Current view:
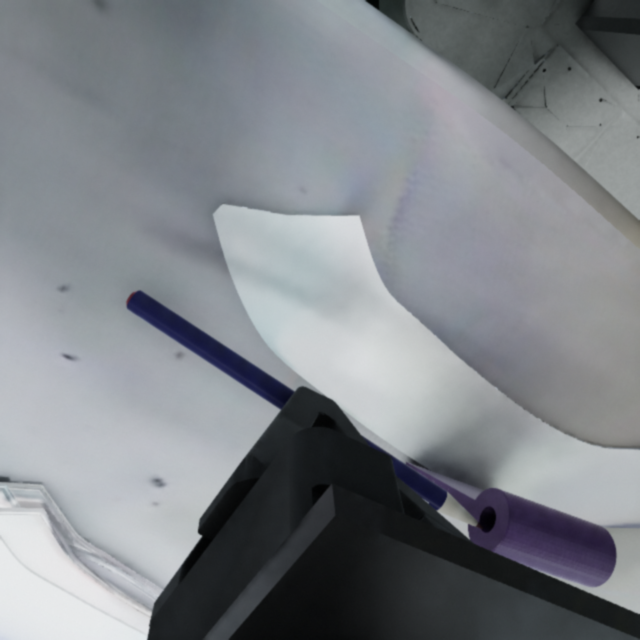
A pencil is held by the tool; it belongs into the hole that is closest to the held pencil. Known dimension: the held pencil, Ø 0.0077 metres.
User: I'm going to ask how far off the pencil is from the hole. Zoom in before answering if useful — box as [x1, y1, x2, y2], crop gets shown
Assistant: [410, 470, 510, 570]
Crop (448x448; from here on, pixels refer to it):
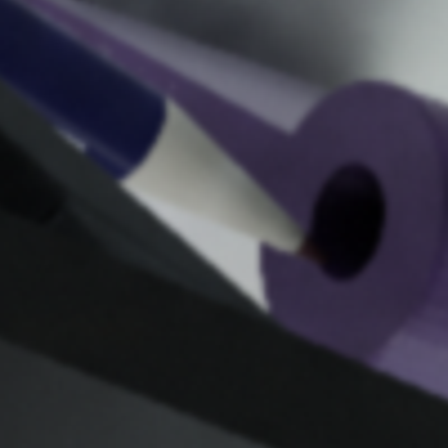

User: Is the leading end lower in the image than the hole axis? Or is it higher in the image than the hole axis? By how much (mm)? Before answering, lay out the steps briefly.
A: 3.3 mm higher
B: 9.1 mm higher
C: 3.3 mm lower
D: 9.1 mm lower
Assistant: Leading end at (328, 262), hole at (347, 221)
Gap along the axis ≈ 0.5 mm
Pushed straight in, it lands at (333, 264)
Its miss has a component of 45.1 px toward the bottom of the picture
Scale that way ≈ 13.66 px/mm
Offset = 45.1 / 13.66 = 3.3 mm
Answer: C

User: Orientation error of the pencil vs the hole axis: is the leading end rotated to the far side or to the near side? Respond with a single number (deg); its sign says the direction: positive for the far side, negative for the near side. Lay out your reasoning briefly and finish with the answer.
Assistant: If it were straight, the pencil would be seen about 54° from end-on
It's seen about 63° from end-on
Its tail end leans 63 - 54 = 9° to the far side, so its leading end points to the near side
Answer: -9

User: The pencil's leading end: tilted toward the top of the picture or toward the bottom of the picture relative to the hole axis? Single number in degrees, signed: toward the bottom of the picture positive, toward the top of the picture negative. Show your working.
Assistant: Leading end at (328, 262)
20 mm back along its center line: (110, 120)
If it were straight, that would be at (105, 187)
The difference has a component of 65.7 px toward the top of the picture
At about 13.88 px/mm, that's 65.7 / 13.88 = 4.7 mm
Its tail end leans asin(4.7 / 20) = 14° that way, so its leading end points toward the bottom of the picture
Answer: 14

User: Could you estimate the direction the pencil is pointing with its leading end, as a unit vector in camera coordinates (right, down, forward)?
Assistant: [0.83, 0.55, 0.05]
